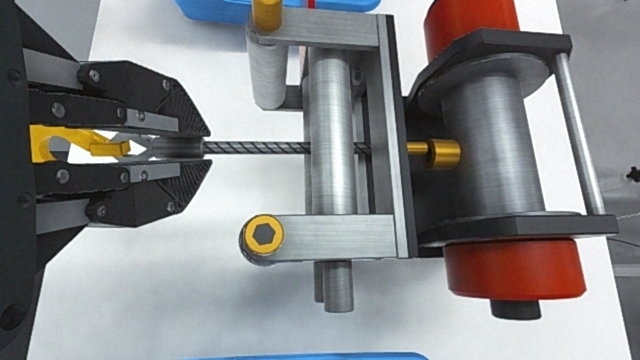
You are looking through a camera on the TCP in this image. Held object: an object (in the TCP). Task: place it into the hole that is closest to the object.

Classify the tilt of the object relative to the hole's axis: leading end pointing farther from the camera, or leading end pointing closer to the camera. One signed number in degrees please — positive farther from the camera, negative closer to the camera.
+1
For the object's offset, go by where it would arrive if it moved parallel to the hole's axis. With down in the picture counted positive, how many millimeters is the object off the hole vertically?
-3.9 mm
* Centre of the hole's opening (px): x=428, y=154
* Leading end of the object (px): x=425, y=148
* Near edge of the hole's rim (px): x=431, y=154
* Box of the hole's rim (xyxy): [425, 147, 431, 161]
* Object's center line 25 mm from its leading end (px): x=389, y=148
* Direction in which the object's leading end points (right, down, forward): [0.99, -0.01, 0.15]
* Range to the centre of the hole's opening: 22.9 cm
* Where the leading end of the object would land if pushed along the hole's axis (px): x=428, y=148
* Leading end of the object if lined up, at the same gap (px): x=425, y=154
